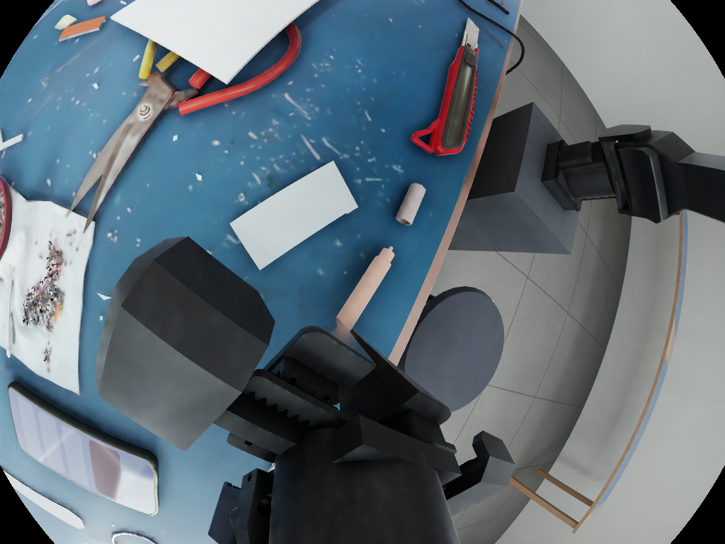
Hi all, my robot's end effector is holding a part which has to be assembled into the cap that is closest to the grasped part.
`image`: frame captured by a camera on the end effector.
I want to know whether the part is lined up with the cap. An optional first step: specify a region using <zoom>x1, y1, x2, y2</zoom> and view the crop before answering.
<zoom>340, 200, 440, 300</zoom>
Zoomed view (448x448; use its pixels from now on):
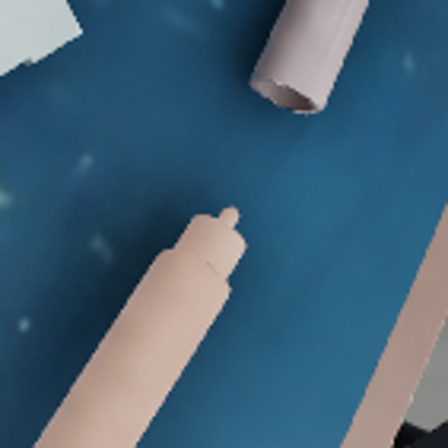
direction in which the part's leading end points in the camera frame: [0.52, -0.80, 0.30]
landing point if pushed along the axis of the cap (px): x=286, y=93
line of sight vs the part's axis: 65°
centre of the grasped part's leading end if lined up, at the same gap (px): x=233, y=211

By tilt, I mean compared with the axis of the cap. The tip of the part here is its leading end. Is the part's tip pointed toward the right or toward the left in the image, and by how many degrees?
Toward the right, 7°

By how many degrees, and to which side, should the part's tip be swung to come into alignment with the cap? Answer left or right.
7 degrees, left
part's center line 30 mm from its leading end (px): x=132, y=370
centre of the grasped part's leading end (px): x=234, y=209

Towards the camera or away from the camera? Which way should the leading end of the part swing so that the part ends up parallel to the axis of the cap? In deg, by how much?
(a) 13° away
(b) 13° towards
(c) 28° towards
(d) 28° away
b

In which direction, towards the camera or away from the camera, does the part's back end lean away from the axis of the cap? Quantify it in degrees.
towards, 13°
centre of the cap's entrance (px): x=285, y=96
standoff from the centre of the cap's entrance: 20.1 mm
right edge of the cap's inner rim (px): x=313, y=109
